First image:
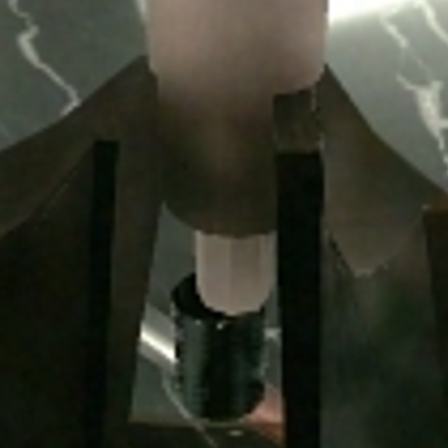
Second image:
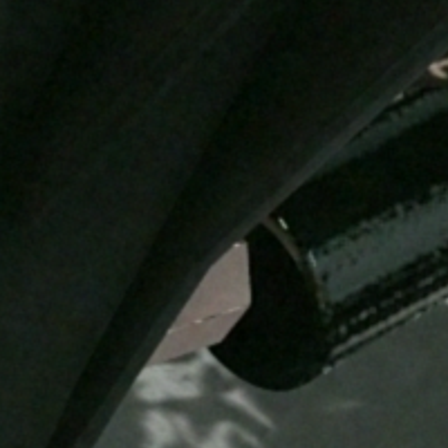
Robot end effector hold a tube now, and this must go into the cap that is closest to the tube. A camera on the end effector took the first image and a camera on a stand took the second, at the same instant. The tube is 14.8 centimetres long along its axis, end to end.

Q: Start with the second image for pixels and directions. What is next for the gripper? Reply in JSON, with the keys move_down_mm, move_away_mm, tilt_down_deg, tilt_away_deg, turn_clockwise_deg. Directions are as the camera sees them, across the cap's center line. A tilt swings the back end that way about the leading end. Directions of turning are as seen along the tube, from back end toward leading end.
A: {"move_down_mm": 4.1, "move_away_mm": 0.4, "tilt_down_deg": 7, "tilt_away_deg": 7, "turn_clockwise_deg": 0}
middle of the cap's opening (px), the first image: (219, 294)
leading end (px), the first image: (234, 288)
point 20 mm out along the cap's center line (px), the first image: (218, 201)
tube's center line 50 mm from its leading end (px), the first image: (235, 50)
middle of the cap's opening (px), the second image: (246, 292)
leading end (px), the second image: (190, 262)
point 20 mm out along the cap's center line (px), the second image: (63, 391)
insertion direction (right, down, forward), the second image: [0.65, -0.40, 0.65]
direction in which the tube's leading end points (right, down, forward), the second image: [0.62, -0.25, 0.74]
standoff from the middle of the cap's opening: 4 mm
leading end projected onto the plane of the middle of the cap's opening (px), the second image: (223, 245)
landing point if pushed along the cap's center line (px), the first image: (234, 305)

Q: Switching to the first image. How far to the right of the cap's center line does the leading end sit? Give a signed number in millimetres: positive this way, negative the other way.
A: 3

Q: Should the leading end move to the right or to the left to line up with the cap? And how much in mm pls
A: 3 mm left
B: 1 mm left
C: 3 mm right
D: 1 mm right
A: A

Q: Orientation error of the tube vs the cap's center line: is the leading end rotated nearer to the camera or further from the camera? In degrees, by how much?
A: further, 10°

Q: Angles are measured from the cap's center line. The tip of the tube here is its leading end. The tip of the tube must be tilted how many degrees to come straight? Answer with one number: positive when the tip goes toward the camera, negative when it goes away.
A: +10°

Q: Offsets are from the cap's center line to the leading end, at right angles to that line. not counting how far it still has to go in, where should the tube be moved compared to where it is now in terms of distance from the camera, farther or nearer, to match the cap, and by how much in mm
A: farther, 3 mm

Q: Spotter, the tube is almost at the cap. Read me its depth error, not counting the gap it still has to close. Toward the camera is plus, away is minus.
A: +3 mm
